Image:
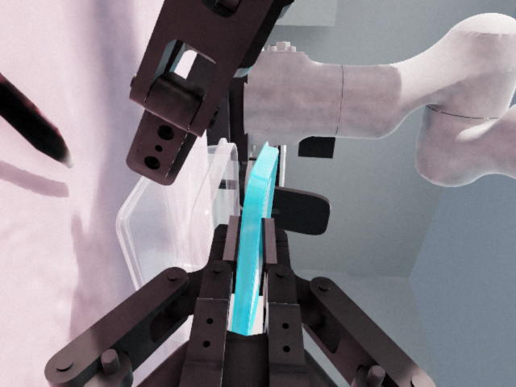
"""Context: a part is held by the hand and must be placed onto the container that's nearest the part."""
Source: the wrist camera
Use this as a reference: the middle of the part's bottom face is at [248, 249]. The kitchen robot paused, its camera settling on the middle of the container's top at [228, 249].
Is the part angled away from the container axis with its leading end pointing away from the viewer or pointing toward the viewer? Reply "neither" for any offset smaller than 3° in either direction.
neither
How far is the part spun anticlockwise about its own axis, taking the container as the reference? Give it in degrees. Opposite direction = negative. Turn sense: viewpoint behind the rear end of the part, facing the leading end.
-16
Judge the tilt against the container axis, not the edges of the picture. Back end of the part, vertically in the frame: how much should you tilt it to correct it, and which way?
4°, up
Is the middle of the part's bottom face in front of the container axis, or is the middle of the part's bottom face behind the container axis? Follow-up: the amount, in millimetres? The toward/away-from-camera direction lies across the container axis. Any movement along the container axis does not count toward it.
Hard to tell from this view: probably between 4 mm in front and 15 mm behind. A closer look or another angle would help.
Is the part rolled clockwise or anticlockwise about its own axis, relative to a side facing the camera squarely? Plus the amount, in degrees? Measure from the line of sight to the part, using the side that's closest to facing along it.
Anticlockwise, 31°
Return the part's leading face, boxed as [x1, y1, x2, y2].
[225, 137, 267, 384]
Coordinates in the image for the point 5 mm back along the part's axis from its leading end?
[255, 250]
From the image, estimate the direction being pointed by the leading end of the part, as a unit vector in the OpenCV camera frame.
[-0.99, -0.14, 0.09]
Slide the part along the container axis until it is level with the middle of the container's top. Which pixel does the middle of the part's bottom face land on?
[230, 248]
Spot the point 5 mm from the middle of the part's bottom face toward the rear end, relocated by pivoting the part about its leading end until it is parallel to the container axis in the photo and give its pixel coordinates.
[255, 250]
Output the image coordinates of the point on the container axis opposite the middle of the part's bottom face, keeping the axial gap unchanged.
[247, 250]
